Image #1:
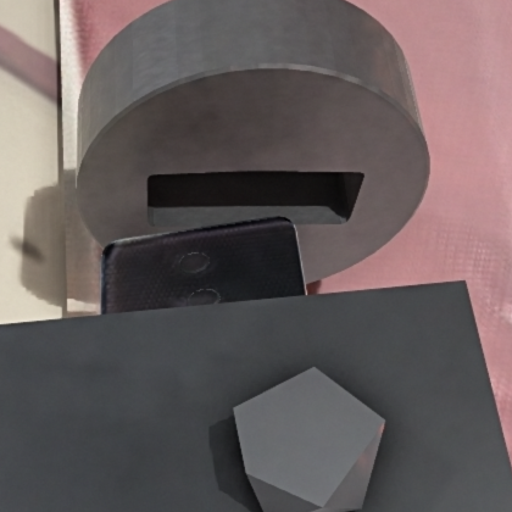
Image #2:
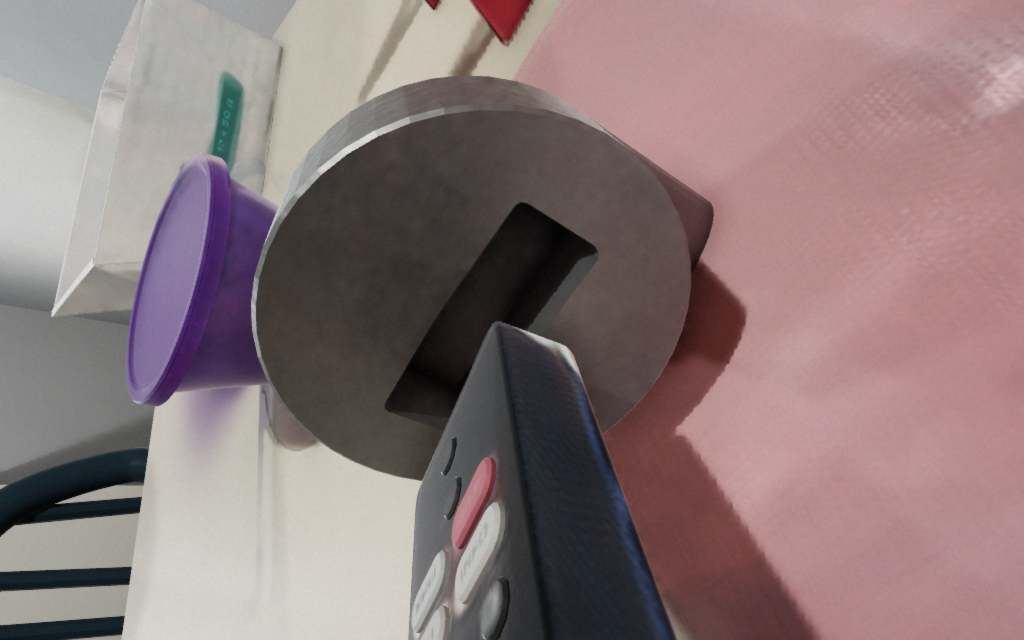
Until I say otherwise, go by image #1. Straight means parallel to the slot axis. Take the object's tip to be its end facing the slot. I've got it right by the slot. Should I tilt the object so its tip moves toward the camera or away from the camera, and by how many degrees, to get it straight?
Tip toward the camera, 6.3°

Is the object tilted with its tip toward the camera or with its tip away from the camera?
It's tilted 6.3° with its tip away from the camera.

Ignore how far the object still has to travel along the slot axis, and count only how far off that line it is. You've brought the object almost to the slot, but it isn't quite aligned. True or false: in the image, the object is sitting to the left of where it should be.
True

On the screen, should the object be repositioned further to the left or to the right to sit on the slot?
It should be repositioned further to the right.

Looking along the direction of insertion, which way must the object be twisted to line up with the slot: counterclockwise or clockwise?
clockwise

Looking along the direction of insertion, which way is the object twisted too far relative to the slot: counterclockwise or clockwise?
counterclockwise

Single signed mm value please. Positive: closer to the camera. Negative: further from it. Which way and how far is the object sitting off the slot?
-5.0
